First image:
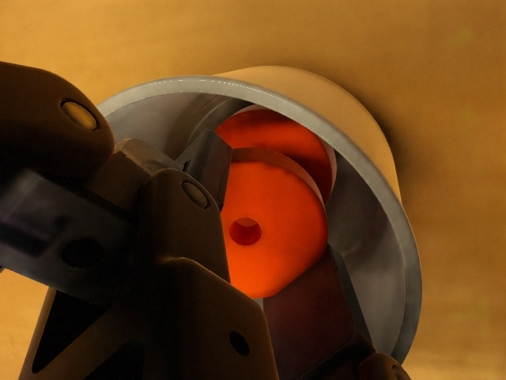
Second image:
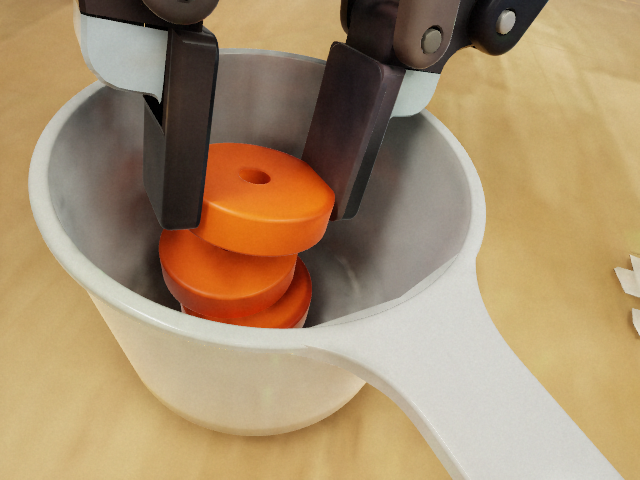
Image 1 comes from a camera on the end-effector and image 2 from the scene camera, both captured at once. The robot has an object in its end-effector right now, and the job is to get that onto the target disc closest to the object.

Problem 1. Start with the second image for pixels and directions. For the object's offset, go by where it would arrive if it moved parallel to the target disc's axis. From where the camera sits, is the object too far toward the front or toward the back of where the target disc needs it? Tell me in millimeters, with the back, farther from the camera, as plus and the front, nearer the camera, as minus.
-2 mm

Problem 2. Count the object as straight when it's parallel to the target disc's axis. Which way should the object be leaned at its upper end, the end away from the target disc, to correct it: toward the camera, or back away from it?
Toward the camera

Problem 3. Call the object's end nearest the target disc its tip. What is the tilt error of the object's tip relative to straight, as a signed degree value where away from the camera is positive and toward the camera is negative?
-14°

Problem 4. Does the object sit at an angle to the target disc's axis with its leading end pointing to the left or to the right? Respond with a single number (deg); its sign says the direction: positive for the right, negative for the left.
-7

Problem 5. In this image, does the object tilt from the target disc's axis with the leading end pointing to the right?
No

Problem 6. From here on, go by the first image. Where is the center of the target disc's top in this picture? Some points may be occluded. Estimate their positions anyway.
[263, 176]

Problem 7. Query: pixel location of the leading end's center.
[250, 215]

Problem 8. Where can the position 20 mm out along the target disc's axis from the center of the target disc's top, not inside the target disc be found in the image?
[240, 206]

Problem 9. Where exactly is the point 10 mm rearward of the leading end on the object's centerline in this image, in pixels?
[249, 235]

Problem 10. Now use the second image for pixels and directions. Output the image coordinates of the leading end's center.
[252, 212]

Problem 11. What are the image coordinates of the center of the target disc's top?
[230, 240]

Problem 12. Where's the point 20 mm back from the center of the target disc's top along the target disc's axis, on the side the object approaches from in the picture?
[230, 184]

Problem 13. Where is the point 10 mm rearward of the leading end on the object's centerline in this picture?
[259, 175]

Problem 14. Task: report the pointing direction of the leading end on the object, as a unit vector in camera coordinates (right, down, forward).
[-0.26, 0.81, 0.53]

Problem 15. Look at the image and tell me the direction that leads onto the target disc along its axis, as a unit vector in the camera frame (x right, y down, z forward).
[-0.16, 0.65, 0.74]

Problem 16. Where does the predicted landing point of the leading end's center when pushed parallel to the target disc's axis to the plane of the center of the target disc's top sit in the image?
[250, 246]

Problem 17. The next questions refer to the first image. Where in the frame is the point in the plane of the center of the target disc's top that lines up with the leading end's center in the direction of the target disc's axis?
[264, 195]
